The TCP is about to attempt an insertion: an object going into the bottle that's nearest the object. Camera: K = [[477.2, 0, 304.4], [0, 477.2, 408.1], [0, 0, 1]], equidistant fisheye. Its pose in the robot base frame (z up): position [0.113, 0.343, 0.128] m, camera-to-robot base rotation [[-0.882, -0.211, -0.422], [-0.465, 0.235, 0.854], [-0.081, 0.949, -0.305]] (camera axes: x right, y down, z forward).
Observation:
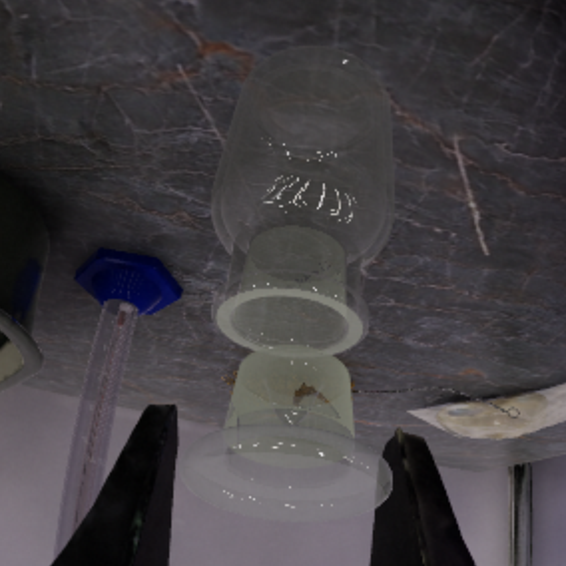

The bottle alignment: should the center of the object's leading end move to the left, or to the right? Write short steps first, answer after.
Leading end at (293, 378), bottle at (288, 327)
Gap along the axis ≈ 12.9 mm
Pushed straight in, it lands at (299, 322)
Its miss has a component of 10.1 px to the right
Scale that way ≈ 4.72 px/mm
Offset = 10.1 / 4.72 = 2.1 mm
Final answer: left
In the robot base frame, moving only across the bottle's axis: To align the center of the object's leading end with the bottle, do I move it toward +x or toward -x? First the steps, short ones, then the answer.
Move to the right ≈ -2.1 mm, along [-0.91, -0.40, 0.00]
Move further from the camera ≈ 2.8 mm, along [-0.40, 0.91, 0.00]
x: -2.1 × -0.91 + 2.8 × -0.4 = 0.8 mm
Final answer: +x
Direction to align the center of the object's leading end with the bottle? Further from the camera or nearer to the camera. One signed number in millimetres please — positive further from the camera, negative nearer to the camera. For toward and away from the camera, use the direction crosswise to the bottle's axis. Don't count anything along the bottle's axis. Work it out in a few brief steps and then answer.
Leading end at (293, 378), bottle at (288, 327)
Gap along the axis ≈ 12.9 mm
Pushed straight in, it lands at (299, 322)
Its miss has a component of 6.2 px nearer to the camera
Scale that way ≈ 2.18 px/mm
Offset = 6.2 / 2.18 = 2.8 mm
Final answer: 2.8
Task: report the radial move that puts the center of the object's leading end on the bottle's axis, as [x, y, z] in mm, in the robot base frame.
[0.8, 3.5, 0.0]
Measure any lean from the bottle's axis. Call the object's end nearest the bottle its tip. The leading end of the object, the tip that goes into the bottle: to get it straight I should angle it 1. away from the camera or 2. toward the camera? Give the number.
2
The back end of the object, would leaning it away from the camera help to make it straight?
Yes
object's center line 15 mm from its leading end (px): (288, 447)
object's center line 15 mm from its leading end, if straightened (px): (287, 452)
